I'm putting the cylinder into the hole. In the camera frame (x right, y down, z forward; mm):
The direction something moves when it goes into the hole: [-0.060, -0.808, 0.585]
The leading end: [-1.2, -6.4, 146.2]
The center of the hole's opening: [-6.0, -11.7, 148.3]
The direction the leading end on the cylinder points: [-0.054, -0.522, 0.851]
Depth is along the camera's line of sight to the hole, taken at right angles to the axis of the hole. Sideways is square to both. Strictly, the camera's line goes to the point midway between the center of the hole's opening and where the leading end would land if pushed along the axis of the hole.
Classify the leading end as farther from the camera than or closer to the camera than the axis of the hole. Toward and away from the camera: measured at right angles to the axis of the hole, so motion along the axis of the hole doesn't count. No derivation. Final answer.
Farther
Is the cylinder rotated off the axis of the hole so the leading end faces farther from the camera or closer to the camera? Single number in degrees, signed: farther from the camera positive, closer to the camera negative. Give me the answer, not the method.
22.5
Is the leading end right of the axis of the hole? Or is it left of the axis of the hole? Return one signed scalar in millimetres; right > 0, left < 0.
4
